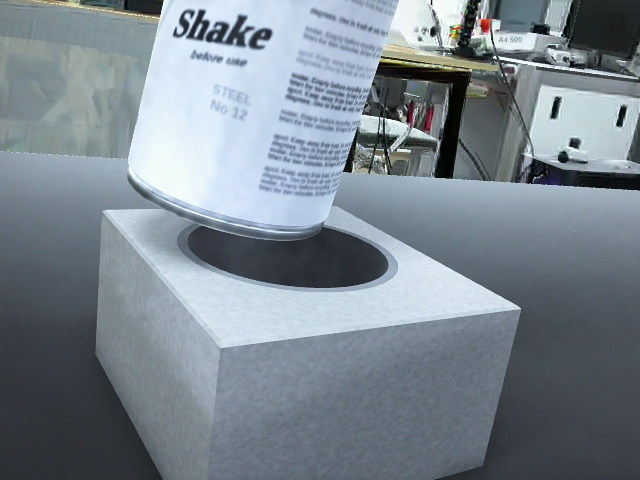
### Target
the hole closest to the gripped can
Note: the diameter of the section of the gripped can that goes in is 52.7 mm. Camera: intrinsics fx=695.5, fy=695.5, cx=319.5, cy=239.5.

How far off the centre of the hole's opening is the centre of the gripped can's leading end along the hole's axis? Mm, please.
11.5 mm
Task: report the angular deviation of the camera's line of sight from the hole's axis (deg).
72
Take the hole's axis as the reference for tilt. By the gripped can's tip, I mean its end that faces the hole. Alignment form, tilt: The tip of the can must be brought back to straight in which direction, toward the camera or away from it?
The tip must be brought back 2° toward the camera.
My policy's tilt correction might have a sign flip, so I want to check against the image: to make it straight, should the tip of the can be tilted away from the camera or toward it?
The tip should be tilted toward the camera.
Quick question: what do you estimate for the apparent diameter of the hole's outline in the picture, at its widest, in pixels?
202
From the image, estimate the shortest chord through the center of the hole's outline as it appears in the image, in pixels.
65
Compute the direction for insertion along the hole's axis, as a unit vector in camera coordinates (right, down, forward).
[-0.14, 0.94, 0.30]
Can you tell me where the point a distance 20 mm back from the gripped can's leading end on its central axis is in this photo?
(247, 125)
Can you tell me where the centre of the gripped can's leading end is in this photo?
(227, 199)
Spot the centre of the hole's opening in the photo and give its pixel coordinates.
(289, 248)
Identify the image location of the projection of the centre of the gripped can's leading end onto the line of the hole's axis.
(294, 207)
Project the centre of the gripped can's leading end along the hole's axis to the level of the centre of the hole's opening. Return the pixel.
(222, 240)
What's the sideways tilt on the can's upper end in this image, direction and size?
Right, 9°
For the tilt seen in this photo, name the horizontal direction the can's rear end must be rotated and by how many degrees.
Left, 9°
